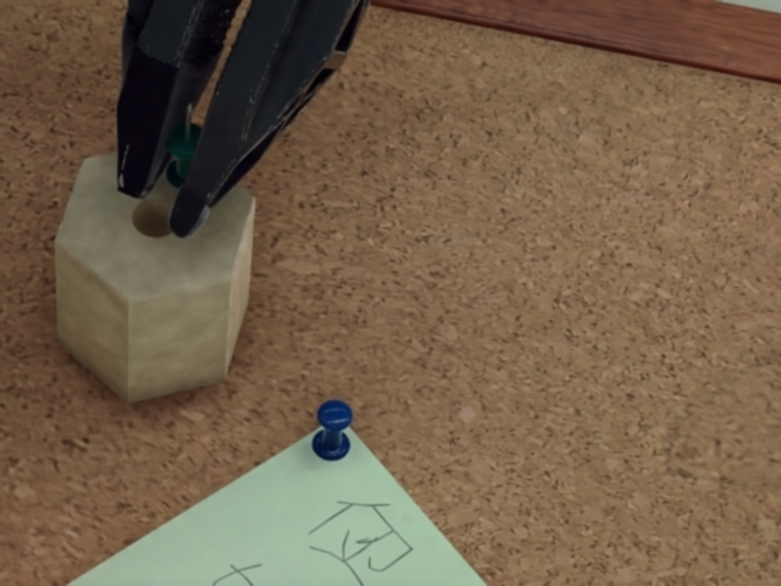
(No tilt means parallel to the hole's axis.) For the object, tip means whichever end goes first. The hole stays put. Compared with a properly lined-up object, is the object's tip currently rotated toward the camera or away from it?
The tip is rotated 2° away from the camera.
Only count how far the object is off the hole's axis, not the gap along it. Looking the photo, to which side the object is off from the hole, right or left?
Right
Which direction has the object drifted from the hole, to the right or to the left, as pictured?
It has drifted to the right.
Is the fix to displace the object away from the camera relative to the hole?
No
